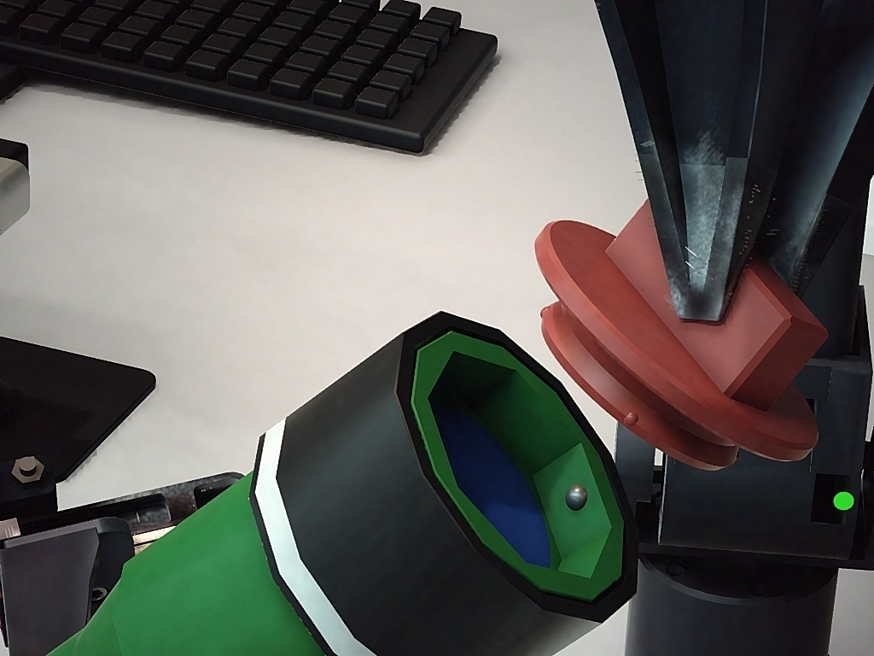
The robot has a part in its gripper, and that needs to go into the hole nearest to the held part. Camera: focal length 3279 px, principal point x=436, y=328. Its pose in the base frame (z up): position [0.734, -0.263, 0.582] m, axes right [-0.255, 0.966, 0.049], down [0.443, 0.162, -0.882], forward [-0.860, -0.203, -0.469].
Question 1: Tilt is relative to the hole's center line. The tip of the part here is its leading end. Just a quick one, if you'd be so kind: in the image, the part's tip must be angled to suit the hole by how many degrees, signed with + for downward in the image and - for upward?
-16°
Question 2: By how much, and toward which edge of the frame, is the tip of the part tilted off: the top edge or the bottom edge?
16° toward the bottom edge
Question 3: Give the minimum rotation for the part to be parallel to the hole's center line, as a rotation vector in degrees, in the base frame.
[-13, 10, -9]
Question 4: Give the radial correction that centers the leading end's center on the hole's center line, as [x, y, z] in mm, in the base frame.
[-0.3, -0.5, 0.5]
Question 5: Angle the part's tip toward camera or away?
away
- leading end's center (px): x=633, y=392
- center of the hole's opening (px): x=521, y=464
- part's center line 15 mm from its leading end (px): x=688, y=325
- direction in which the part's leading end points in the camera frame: [-0.59, 0.75, 0.29]
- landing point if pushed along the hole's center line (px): x=523, y=467
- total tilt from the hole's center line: 18 deg
